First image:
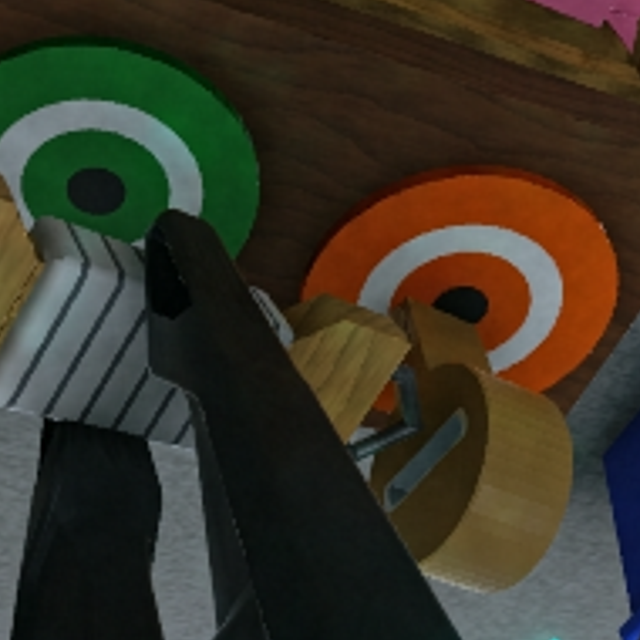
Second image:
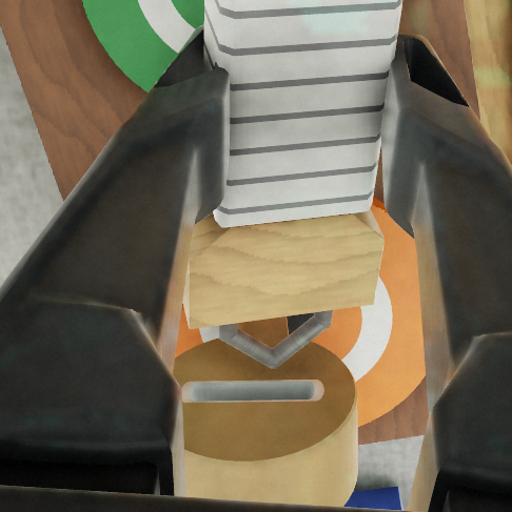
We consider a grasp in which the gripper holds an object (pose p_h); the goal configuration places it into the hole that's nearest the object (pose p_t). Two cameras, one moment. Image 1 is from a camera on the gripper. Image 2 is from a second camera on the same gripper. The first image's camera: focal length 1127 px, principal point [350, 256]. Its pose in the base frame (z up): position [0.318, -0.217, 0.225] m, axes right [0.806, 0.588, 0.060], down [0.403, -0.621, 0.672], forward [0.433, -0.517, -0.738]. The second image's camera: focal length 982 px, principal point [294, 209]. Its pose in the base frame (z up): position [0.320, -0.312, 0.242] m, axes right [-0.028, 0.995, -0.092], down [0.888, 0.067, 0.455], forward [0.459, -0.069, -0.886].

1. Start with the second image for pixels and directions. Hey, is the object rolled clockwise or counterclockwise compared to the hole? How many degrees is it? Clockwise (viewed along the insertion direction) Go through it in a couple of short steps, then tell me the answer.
Across its leading end, its midline runs from [260, 367] to [284, 363]
Matched to the hole, that would run from [260, 364] to [285, 366]
So it's rolled about 16° counterclockwise
Answer: Counterclockwise, 16 degrees

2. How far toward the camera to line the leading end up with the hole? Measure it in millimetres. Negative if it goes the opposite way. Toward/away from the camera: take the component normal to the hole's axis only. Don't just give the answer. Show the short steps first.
The second image: leading end at [272, 365], hole at [251, 390]
The first image: leading end at [420, 426], hole at [423, 461]
Let g be the gap along the axis, d the offset away from the second image's camera, and s the offset to the right in the second image
s ≈ 3.8 mm
In the second image it looks 4.0 mm out along the axis: 0.79 g + 0.61 d - 0.01 s = 4.0
In the first image it looks -5.2 mm across the axis (down is positive): -0.6 d - 0.8 s = -5.2
Solving: g = 2.3 mm, d = 3.6 mm
Answer: 3.6

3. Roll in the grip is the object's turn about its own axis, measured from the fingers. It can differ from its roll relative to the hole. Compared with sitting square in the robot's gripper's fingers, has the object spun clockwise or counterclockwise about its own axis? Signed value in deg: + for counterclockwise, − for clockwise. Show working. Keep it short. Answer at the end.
Across its leading end, its midline runs from [260, 367] to [284, 363]
Square in the fingers, that would run from [260, 364] to [285, 366]
So it's rolled about 16° counterclockwise
Answer: 16

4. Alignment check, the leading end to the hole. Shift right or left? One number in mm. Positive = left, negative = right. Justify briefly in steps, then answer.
Leading end at [272, 365], hole at [251, 390]
Gap along the axis ≈ 2.3 mm
Pushed straight in, it lands at [273, 376]
Its miss has a component of 22.3 px right
Scale that way ≈ 5.92 px/mm
Offset = 22.3 / 5.92 = 3.8 mm
Answer: 3.8

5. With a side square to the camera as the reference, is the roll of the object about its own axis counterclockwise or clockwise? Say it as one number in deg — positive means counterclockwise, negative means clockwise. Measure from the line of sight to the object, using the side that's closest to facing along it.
17

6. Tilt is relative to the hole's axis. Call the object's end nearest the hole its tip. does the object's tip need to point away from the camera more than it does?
no
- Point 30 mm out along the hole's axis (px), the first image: [266, 405]
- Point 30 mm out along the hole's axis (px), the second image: [241, 233]
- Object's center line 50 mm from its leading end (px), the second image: [292, 121]
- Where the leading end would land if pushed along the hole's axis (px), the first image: [431, 430]
